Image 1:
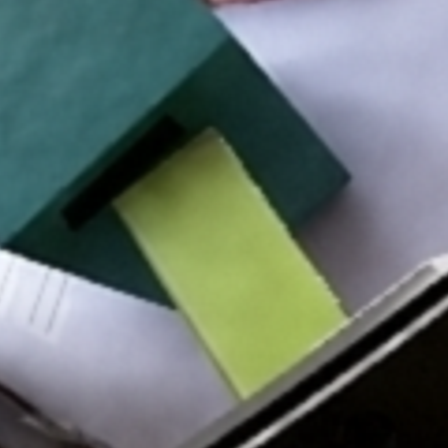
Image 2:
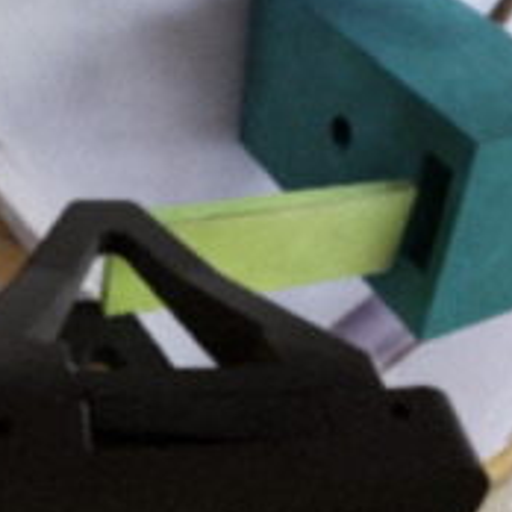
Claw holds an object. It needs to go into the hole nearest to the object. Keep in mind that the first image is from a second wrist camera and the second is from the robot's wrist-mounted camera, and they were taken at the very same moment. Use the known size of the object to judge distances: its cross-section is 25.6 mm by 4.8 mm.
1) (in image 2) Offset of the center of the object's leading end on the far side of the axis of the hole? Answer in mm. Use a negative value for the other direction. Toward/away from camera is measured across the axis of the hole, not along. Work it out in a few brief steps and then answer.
Image 2: leading end at (398, 225), hole at (425, 213)
Image 1: leading end at (165, 167), hole at (119, 175)
Let g be the gap along the axis, d the offset away from image 2's camera, and s the offset downward in image 2
s ≈ 1.0 mm
In image 2 it looks 7.4 mm out along the axis: 0.81 g + 0.59 d = 7.4
In image 1 it looks 8.4 mm across the axis (right is positive): 0.83 d + 0.56 s = 8.4
Solving: g = 2.3 mm, d = 9.4 mm
Final answer: 9.4
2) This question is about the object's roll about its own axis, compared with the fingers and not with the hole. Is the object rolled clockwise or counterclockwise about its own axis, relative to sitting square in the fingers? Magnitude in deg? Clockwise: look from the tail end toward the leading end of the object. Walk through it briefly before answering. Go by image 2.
Across its leading end, its midline runs from (384, 264) to (412, 183)
Square in the fingers, that would run from (384, 265) to (412, 183)
So it's rolled about 1° clockwise
Final answer: clockwise, 1 degree
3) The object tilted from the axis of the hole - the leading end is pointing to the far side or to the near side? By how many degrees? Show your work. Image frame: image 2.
If it were straight, the object would be seen about 56° from end-on
It's seen about 54° from end-on
Its tail end leans 56 - 54 = 2° to the near side, so its leading end points to the far side
Final answer: far side, 2 degrees
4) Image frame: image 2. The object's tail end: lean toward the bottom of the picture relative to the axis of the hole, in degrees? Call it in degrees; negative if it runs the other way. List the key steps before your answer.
Leading end at (398, 225)
50 mm back along its center line: (216, 251)
If it were straight, that would be at (219, 273)
The difference has a component of 21.3 px toward the top of the picture
At about 4.47 px/mm, that's 21.3 / 4.47 = 4.8 mm
Its tail end leans asin(4.8 / 50) = 6° that way, so its leading end points toward the bottom of the picture
Final answer: -6
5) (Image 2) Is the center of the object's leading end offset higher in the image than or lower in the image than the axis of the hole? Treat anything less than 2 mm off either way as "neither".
neither
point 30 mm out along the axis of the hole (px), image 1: (204, 289)
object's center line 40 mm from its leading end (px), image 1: (273, 330)
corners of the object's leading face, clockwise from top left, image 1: (111, 202), (211, 125), (219, 132), (120, 207)
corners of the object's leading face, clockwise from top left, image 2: (407, 178), (417, 189), (389, 270), (379, 259)
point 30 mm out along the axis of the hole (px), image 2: (322, 241)
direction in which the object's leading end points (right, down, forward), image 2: [0.87, -0.13, 0.48]
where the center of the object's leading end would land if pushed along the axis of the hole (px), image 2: (405, 223)
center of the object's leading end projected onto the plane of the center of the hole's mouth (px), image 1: (159, 159)
